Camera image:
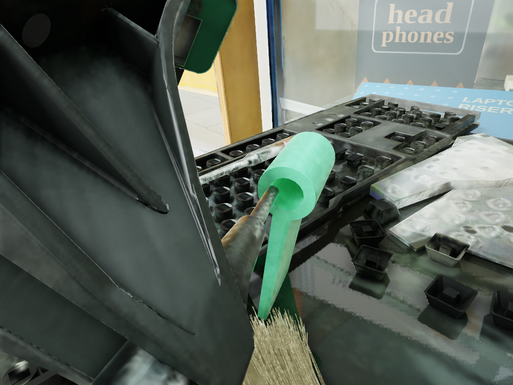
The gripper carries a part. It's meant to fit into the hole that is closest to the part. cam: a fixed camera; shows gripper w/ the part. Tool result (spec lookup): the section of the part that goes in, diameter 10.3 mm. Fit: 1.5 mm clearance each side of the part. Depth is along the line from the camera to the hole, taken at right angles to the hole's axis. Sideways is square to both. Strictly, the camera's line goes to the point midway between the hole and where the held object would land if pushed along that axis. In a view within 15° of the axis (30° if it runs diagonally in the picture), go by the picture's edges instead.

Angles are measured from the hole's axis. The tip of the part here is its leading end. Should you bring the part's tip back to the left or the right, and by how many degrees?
The right, 2.7°

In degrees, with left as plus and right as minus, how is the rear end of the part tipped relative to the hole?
-2.7°

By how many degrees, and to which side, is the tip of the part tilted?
2.7° to the left

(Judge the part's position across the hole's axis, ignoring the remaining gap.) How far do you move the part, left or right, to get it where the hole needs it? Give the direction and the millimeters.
4.5 mm right

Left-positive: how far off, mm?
4.5 mm

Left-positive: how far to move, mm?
-4.5 mm
